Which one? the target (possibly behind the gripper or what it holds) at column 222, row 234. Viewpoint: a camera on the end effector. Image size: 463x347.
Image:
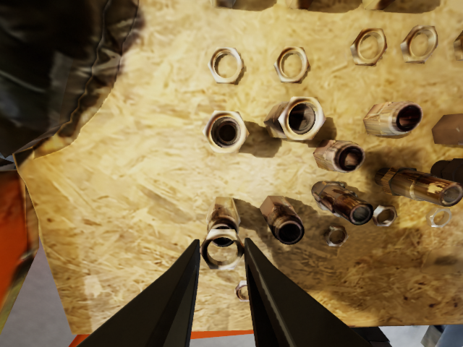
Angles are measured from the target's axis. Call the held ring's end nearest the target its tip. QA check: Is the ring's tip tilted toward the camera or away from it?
The tip is tilted 5° away from the camera.

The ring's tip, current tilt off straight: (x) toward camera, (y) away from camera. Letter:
y

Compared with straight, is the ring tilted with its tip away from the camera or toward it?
It's tilted with its tip away from the camera.

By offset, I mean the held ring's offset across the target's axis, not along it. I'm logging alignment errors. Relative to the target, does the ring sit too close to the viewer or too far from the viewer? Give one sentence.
It sits too close to the viewer.
